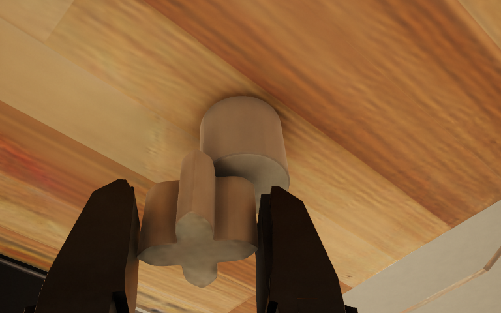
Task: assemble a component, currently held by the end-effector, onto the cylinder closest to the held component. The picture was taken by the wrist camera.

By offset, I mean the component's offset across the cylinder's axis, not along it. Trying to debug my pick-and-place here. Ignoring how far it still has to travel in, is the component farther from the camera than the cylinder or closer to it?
Closer
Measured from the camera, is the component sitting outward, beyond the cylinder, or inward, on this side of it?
Inward
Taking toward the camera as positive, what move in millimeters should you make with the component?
-1.6 mm
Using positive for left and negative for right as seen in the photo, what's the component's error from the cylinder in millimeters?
+13.8 mm
